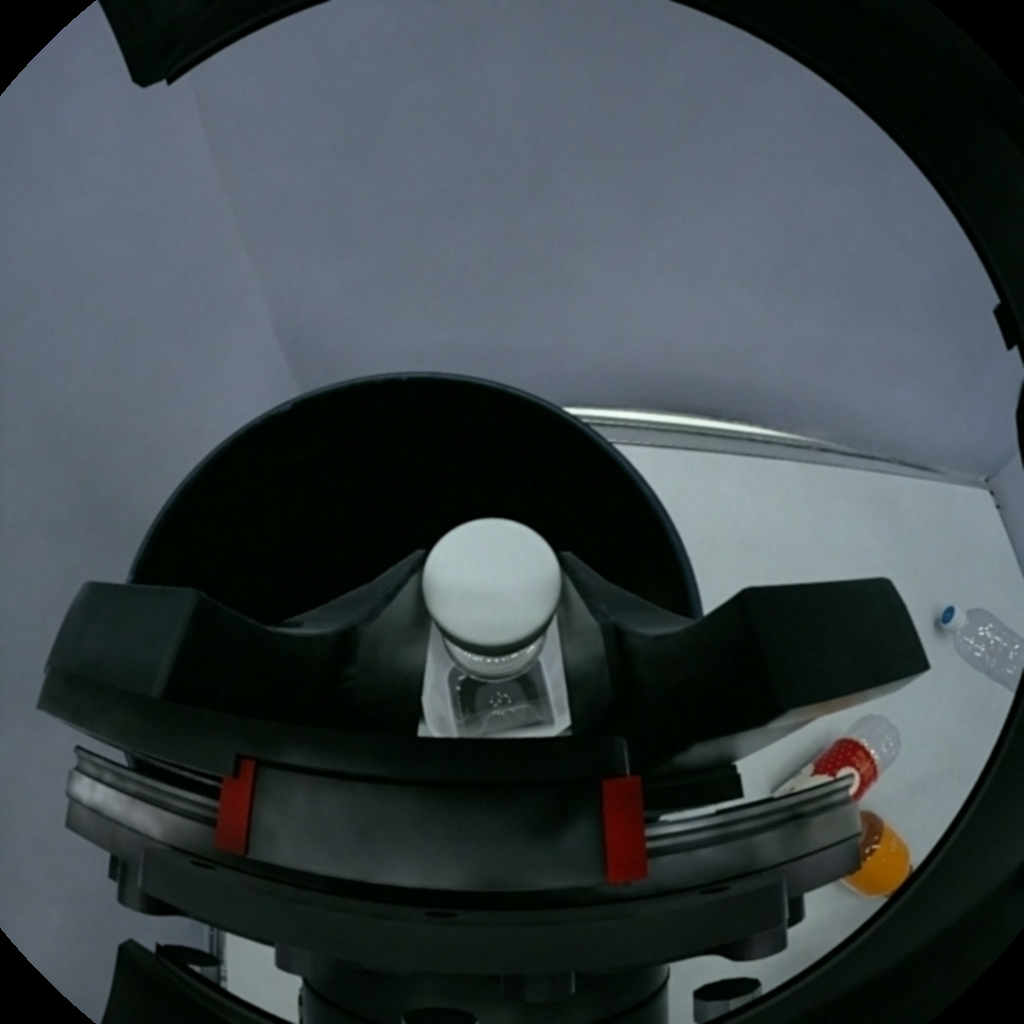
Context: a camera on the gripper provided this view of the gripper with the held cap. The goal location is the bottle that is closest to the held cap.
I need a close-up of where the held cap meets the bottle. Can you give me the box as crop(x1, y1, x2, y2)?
crop(350, 500, 580, 730)
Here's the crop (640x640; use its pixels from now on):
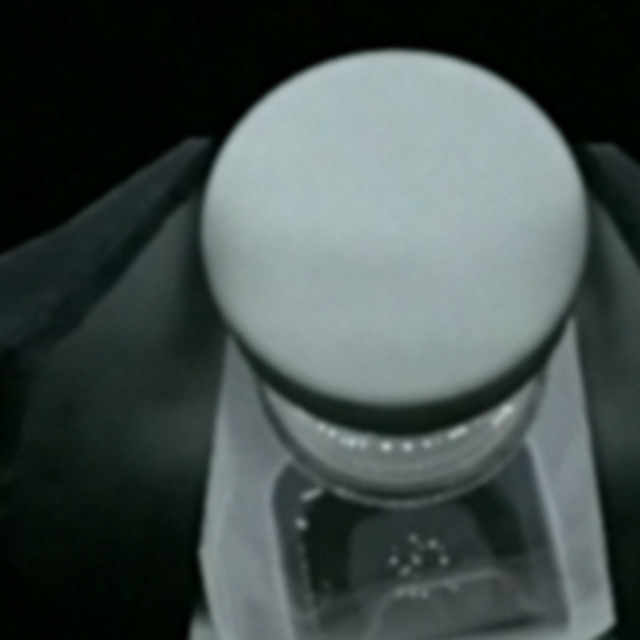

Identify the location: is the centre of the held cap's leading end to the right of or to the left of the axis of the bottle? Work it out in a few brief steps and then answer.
Lower end at (397, 260), bottle at (395, 318)
Gap along the axis ≈ 23.6 mm
Pushed straight on, it lands at (402, 329)
Its miss has a component of 6.6 px right
Scale that way ≈ 7.94 px/mm
Offset = 6.6 / 7.94 = 0.8 mm
Answer: right

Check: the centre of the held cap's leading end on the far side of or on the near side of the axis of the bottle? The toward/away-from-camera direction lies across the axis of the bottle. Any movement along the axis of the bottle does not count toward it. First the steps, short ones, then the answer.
Lower end at (397, 260), bottle at (395, 318)
Gap along the axis ≈ 23.6 mm
Pushed straight on, it lands at (402, 329)
Its miss has a component of 11.6 px to the near side
Scale that way ≈ 7.45 px/mm
Offset = 11.6 / 7.45 = 1.6 mm
Answer: near side

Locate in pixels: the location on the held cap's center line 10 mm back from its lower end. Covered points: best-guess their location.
(394, 224)

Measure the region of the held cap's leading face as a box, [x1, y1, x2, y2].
[217, 101, 579, 437]

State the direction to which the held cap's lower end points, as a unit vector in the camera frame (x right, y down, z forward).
[-0.01, 0.53, 0.85]

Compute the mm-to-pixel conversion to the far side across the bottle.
7.4
